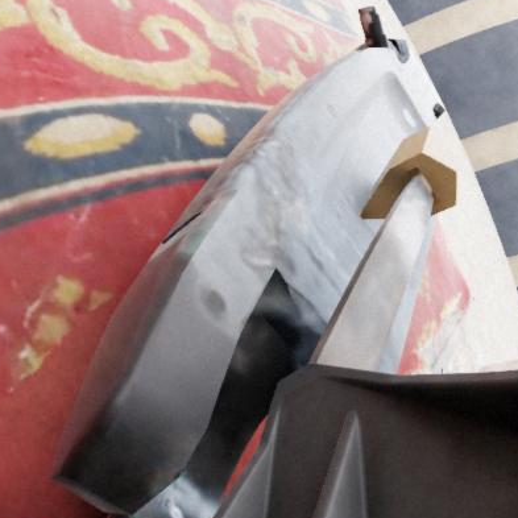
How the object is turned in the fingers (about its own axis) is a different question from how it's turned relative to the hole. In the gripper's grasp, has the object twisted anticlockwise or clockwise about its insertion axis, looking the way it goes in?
Anticlockwise
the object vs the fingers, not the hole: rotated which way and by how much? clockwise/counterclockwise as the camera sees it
counterclockwise, 4°
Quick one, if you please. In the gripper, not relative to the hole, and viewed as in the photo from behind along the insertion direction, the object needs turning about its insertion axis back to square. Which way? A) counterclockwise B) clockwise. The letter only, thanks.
B
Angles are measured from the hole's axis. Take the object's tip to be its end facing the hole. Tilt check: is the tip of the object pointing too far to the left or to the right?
right
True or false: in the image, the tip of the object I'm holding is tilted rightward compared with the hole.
True
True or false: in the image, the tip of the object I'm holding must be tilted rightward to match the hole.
False
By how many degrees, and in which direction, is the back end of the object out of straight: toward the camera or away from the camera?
4°, away from the camera
